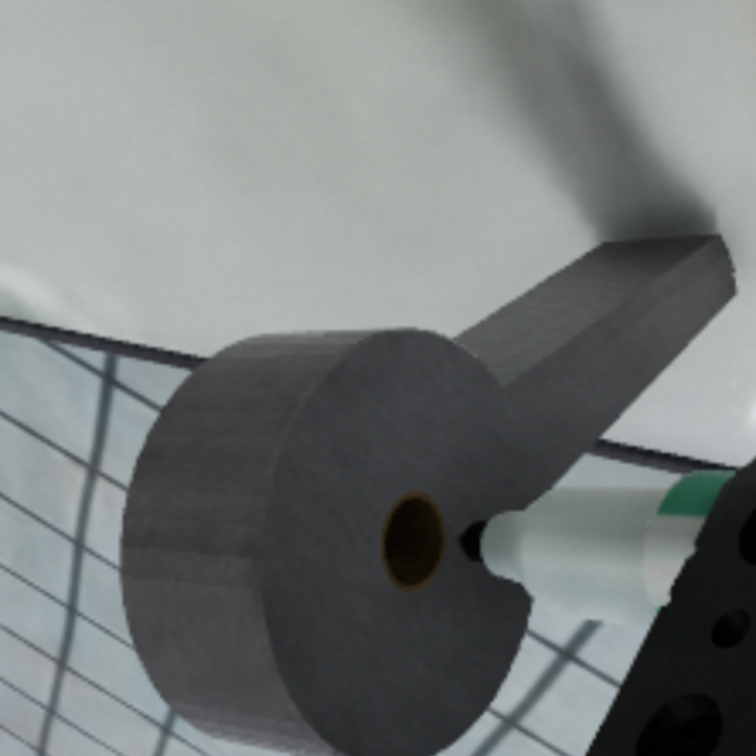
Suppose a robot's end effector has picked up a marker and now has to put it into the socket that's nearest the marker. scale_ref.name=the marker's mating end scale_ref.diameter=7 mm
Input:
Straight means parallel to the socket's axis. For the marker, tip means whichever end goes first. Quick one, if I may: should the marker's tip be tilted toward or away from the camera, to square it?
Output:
Toward
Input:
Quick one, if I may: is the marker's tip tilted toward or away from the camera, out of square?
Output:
Away
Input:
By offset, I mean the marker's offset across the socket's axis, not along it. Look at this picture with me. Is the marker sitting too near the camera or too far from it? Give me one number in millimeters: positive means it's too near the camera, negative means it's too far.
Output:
-5.5 mm
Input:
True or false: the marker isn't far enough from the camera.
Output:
False
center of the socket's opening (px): [413, 541]
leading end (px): [462, 541]
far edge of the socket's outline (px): [441, 543]
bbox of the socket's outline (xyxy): [385, 497, 441, 585]
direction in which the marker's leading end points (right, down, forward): [-0.63, 0.21, 0.75]
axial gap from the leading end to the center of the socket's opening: 0.0018 m
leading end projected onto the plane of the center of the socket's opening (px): [449, 540]
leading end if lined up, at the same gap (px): [427, 542]
